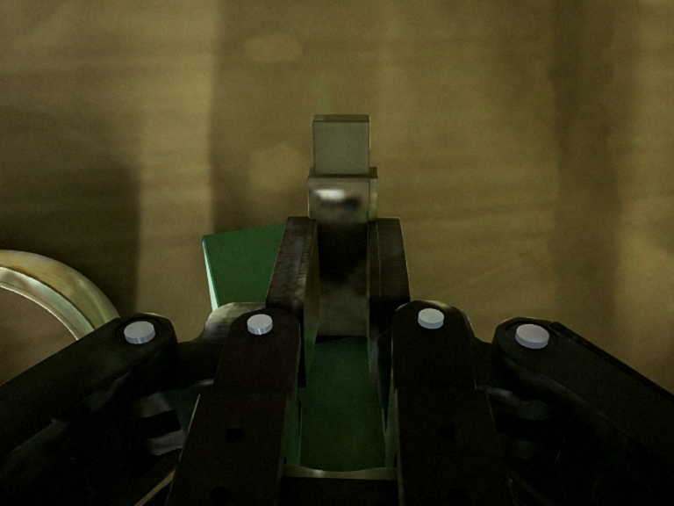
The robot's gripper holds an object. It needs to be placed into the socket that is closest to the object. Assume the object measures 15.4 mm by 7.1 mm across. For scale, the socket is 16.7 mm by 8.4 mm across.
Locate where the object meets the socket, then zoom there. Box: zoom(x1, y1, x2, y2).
zoom(180, 60, 500, 380)
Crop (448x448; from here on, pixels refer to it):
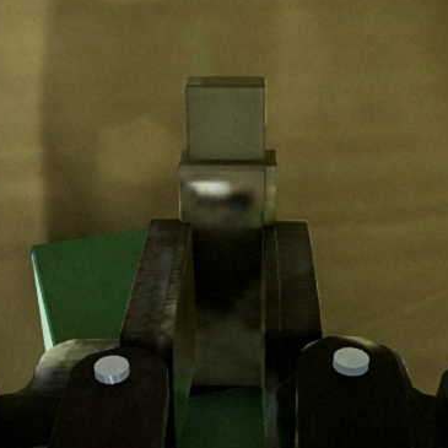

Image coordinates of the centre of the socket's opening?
[219, 376]

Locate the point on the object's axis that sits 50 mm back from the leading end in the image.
[227, 118]

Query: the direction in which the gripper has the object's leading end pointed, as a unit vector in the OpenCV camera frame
[0.01, 0.85, 0.52]

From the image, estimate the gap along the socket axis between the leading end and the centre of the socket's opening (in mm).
0.5 mm

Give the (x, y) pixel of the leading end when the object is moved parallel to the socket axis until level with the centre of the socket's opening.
[229, 378]

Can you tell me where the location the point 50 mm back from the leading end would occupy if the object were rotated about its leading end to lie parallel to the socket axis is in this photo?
[227, 117]

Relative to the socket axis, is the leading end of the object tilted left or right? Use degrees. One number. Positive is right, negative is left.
0

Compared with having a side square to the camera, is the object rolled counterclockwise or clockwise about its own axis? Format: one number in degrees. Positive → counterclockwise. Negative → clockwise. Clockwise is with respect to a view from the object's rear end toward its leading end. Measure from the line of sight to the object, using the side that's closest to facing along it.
-2

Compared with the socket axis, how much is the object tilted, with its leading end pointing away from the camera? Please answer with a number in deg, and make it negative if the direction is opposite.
1

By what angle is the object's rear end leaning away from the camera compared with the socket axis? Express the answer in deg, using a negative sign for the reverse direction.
-1

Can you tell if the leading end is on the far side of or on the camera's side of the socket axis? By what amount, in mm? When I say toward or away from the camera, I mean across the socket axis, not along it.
Camera's side, 0.5 mm

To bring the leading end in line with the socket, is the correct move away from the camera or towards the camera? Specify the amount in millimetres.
Away, 0.5 mm

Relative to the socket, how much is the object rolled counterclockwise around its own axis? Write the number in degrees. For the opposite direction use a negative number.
-19

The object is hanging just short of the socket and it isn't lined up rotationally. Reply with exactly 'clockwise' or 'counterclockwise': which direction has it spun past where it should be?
clockwise
